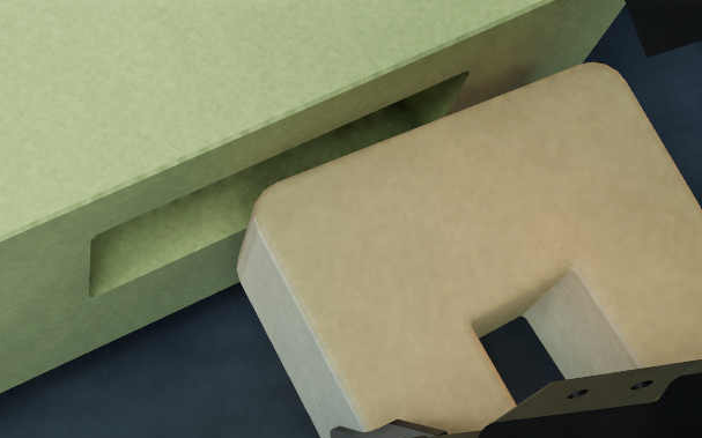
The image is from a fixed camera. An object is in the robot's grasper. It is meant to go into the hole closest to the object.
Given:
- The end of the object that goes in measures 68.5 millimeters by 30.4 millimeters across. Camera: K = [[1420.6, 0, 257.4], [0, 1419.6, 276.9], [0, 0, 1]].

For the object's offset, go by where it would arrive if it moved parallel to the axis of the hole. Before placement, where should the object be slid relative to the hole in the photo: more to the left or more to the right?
It should be slid more to the left.
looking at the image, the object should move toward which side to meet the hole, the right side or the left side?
the left side
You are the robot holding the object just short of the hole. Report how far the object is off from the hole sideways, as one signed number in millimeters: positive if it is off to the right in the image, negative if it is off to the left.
+23 mm
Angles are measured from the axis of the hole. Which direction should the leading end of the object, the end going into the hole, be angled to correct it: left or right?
left
